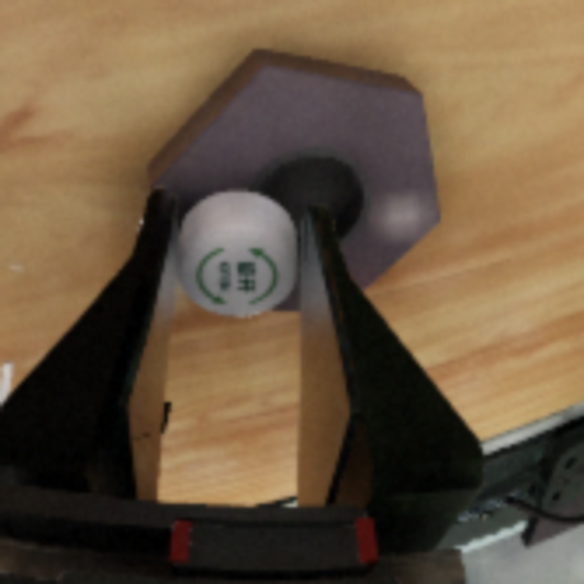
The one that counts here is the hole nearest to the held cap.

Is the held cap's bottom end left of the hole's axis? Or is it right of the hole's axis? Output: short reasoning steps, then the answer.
Leading end at (237, 238), hole at (308, 207)
Gap along the axis ≈ 4.0 mm
Pushed straight in, it lands at (235, 229)
Its miss has a component of 75.9 px left
Scale that way ≈ 3.73 px/mm
Offset = 75.9 / 3.73 = 20.3 mm
=> Left
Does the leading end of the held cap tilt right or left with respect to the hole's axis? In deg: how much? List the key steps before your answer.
Leading end at (237, 238)
10 mm back along its center line: (237, 263)
If it were straight, that would be at (244, 261)
The difference has a component of 6.9 px left
At about 4.0 px/mm, that's 6.9 / 4.0 = 1.7 mm
Its back end leans asin(1.7 / 10) = 10° that way, so its leading end points right
=> Right, 10°
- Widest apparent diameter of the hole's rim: 117 px
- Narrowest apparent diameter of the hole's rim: 94 px
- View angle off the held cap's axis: 38°
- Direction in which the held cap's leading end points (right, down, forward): [0.02, -0.54, 0.84]
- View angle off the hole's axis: 36°
